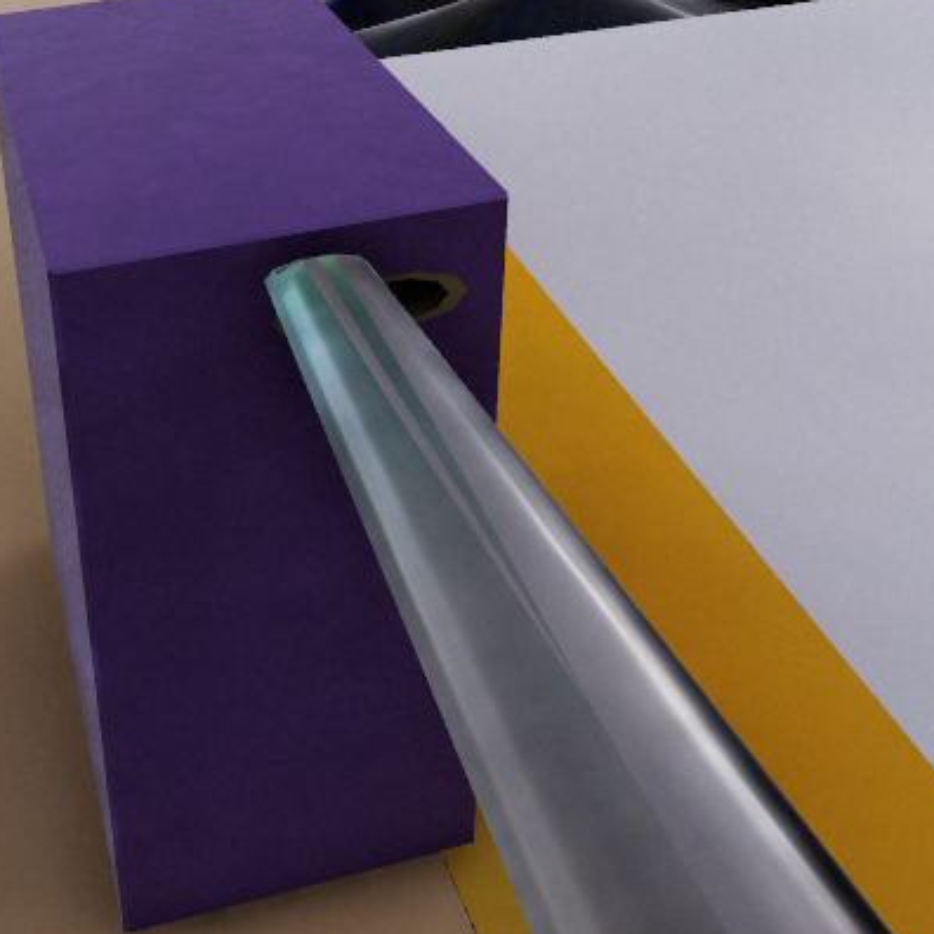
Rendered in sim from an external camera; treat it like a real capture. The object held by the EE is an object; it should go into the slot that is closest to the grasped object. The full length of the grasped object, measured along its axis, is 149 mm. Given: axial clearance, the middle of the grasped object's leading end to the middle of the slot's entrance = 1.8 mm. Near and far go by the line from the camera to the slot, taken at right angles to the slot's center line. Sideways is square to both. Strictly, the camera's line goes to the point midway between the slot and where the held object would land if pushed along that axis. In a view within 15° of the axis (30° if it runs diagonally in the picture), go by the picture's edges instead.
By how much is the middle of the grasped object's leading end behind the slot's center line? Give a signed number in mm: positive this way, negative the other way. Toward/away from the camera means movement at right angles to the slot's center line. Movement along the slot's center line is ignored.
-7

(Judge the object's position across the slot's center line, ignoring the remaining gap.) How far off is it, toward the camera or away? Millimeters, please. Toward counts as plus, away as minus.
+7 mm

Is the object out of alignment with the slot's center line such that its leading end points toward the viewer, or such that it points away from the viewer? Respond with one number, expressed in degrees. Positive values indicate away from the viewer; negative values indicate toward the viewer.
0

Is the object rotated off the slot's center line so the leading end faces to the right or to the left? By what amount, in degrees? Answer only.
right, 1°

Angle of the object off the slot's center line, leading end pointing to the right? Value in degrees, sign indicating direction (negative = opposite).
1
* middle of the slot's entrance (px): (371,306)
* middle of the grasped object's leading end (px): (313,266)
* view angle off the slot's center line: 39°
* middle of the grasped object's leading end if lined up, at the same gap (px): (379,319)
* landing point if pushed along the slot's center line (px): (305,253)
